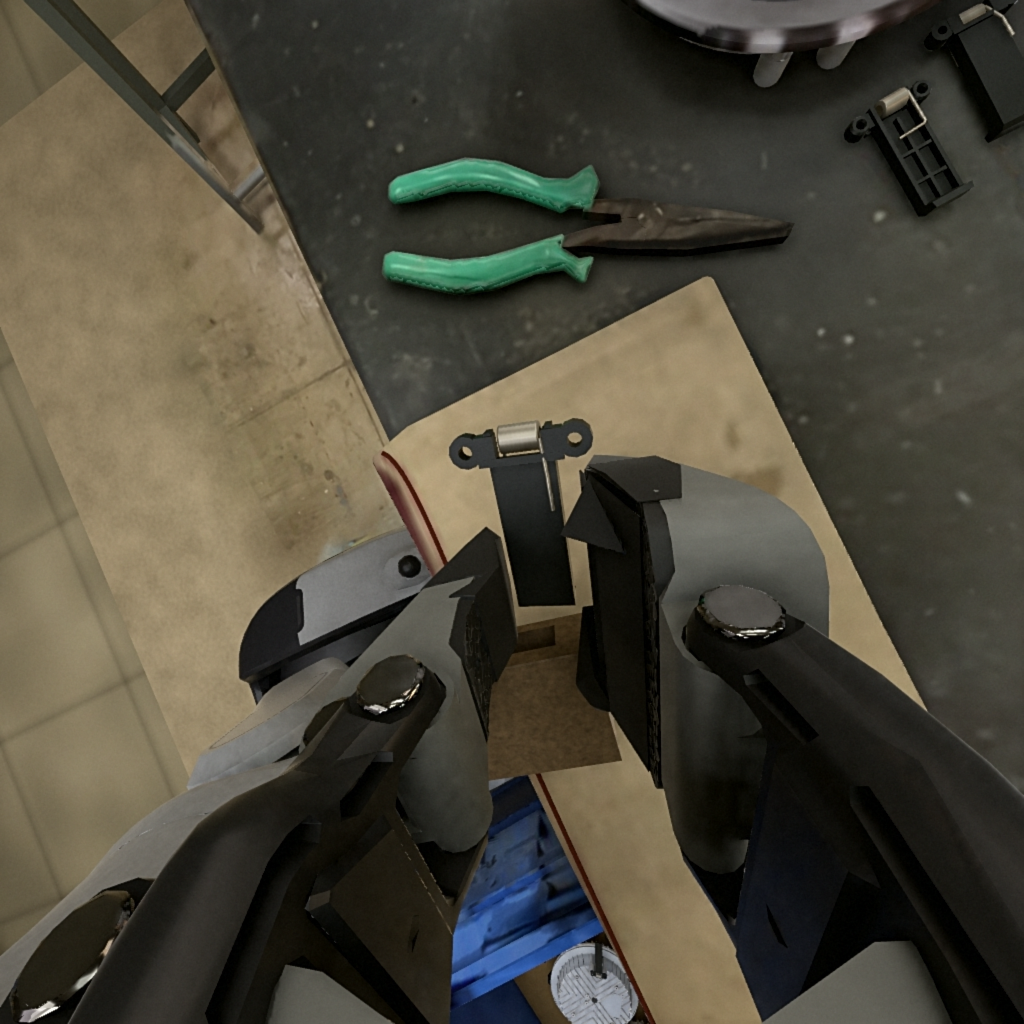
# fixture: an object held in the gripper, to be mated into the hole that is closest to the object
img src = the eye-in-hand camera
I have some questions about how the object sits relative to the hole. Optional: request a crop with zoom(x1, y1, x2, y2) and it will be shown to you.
zoom(350, 310, 740, 700)
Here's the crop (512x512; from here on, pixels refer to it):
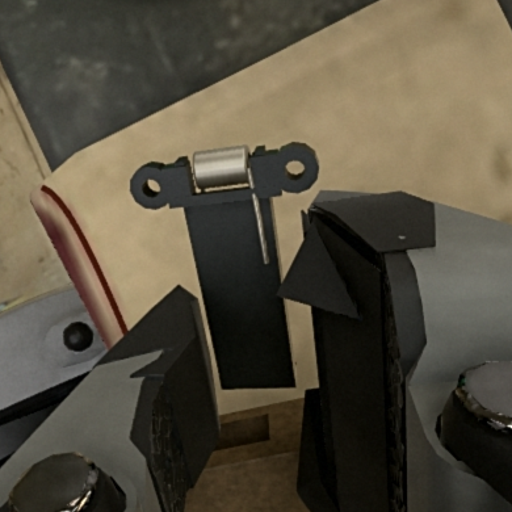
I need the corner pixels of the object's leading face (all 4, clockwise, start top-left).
(227, 374), (298, 371), (297, 393), (222, 395)
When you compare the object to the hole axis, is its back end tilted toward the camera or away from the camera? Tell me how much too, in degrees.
5° toward
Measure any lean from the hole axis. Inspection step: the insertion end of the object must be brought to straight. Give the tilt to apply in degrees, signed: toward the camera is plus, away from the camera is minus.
5°
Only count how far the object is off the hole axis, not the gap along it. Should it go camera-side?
No.
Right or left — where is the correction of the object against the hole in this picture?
Left
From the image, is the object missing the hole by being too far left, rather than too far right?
No
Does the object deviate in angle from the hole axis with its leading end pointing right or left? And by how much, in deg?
6° left
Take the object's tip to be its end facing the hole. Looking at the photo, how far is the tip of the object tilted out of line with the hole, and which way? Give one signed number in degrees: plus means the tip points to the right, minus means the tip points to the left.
-6°
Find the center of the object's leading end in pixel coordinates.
(260, 383)
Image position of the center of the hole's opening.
(232, 434)
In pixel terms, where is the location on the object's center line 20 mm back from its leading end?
(246, 298)
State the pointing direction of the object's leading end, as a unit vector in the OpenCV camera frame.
[0.18, 0.89, 0.41]
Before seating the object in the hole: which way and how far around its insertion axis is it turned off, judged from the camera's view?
clockwise 8°
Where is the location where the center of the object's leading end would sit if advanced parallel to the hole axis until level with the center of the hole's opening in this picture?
(279, 441)
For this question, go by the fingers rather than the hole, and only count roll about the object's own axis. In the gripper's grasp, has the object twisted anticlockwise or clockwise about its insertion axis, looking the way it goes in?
Clockwise
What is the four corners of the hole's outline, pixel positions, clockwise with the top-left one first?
(198, 428), (268, 413), (269, 440), (195, 455)
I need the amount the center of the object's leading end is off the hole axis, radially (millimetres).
11.9
